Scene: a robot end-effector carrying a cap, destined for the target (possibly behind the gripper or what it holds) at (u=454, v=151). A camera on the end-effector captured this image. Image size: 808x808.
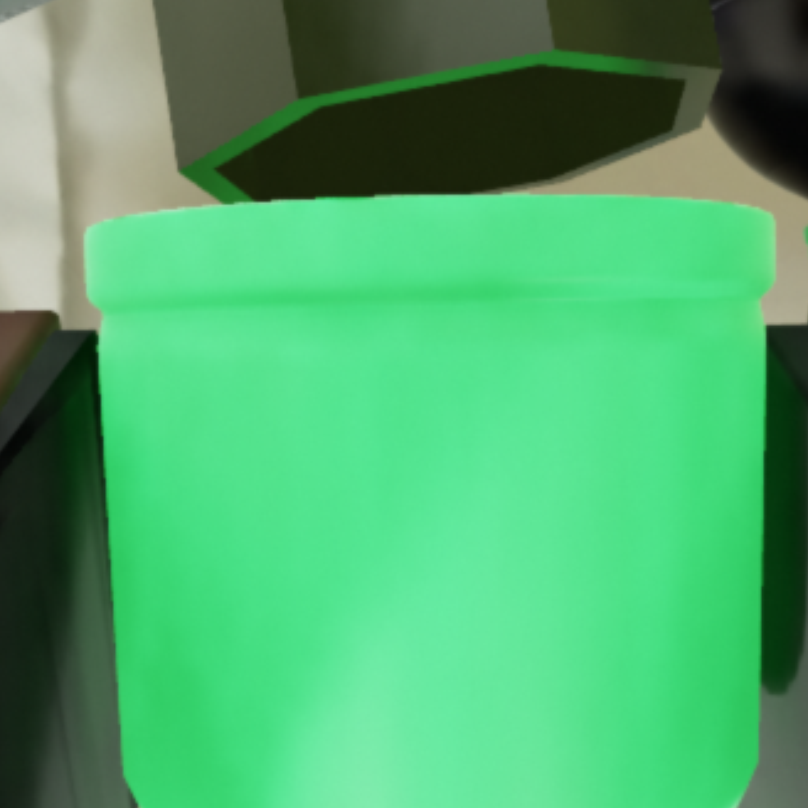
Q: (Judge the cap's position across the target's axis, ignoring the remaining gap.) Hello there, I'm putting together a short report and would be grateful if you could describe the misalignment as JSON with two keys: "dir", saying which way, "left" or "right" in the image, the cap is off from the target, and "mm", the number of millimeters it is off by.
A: {"dir": "left", "mm": 1.7}
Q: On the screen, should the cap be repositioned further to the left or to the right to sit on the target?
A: It should be repositioned further to the right.
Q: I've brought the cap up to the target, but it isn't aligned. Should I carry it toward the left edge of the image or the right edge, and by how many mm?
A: The right edge, 1.7 mm
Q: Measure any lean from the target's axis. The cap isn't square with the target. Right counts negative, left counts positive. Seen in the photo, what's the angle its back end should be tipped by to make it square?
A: -8°
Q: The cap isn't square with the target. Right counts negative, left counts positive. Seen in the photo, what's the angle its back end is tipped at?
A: 8°
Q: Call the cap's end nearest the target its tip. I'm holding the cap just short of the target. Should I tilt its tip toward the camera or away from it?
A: Away from the camera.
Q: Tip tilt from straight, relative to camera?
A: 6° toward the camera.
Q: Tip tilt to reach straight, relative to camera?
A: 6° away from the camera.
